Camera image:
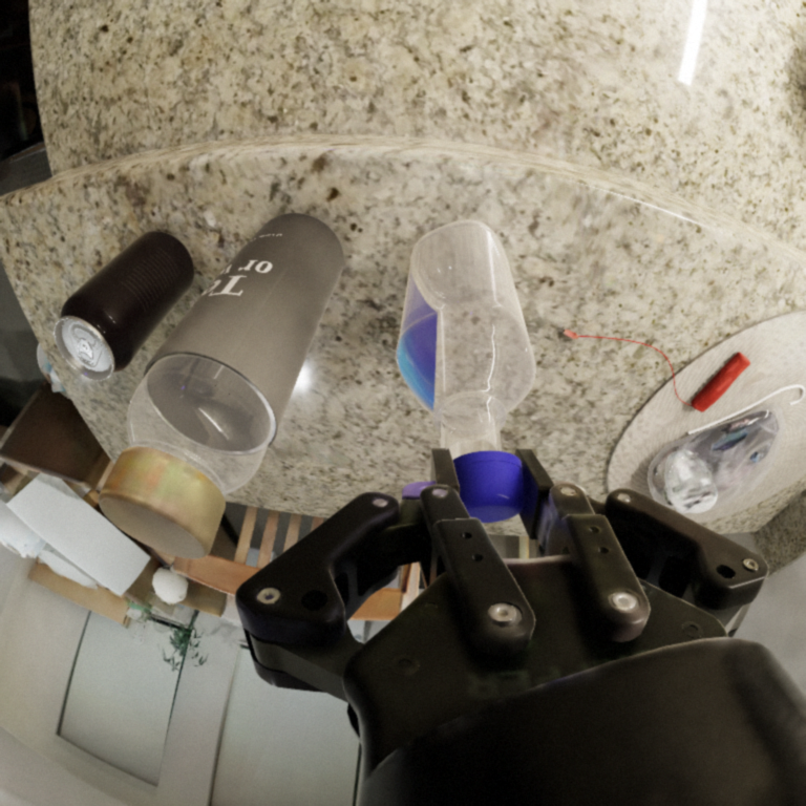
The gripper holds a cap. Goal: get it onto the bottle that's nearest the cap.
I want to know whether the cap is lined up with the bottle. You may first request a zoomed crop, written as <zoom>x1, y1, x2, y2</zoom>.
<zoom>400, 420, 550, 570</zoom>
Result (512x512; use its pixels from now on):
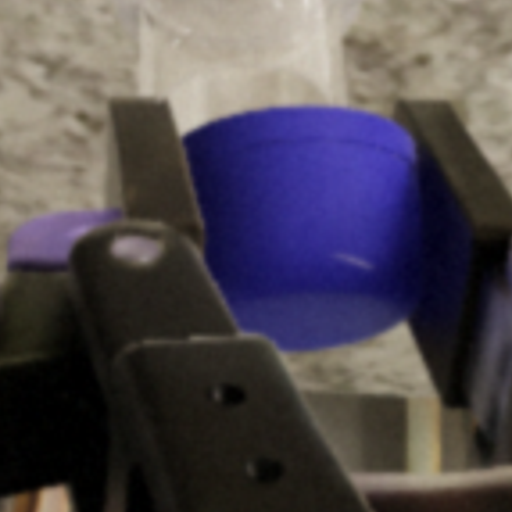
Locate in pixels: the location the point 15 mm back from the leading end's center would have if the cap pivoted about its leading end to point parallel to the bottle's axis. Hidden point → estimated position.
(292, 271)
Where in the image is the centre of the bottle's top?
(242, 125)
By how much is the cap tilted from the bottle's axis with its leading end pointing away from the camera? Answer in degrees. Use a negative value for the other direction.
-12
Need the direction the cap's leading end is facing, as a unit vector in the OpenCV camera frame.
[0.03, -0.84, 0.54]
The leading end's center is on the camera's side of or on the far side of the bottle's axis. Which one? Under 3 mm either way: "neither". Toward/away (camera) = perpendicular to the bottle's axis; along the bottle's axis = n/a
neither
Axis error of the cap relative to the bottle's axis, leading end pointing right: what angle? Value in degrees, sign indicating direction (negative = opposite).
-1
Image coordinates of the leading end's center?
(287, 160)
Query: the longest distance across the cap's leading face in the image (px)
256 px
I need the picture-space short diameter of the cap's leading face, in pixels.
103 px
